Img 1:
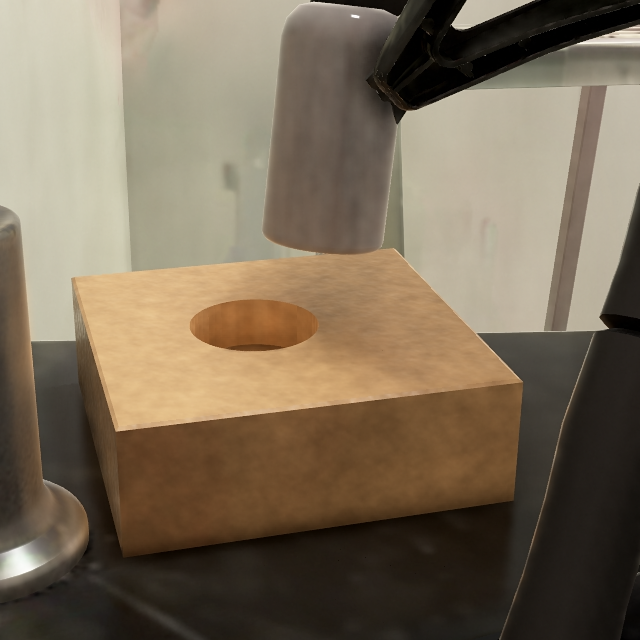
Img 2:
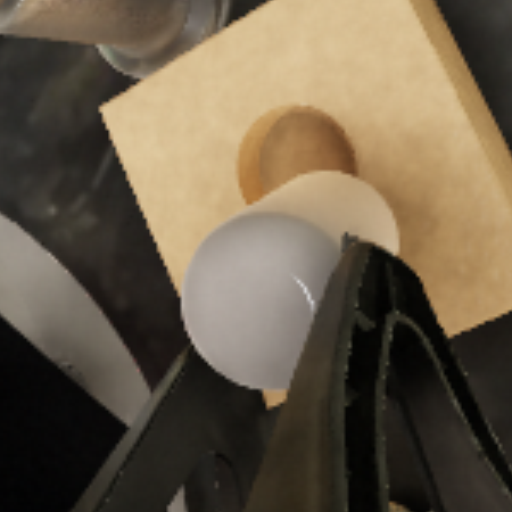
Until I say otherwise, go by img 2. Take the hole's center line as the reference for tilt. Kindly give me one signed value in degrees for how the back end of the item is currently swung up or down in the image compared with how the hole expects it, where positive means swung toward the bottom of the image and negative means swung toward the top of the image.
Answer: +6°
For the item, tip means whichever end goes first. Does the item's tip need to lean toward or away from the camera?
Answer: It needs to lean toward the camera.
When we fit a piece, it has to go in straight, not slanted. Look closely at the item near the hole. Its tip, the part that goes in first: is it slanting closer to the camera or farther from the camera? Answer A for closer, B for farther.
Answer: B
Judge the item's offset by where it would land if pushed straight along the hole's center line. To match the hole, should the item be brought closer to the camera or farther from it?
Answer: Farther
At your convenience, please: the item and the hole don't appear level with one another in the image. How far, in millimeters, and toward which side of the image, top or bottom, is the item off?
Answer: Toward the bottom, 16.4 mm
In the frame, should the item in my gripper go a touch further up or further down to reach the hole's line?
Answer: up
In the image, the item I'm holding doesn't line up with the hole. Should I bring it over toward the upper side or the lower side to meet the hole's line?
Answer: upper
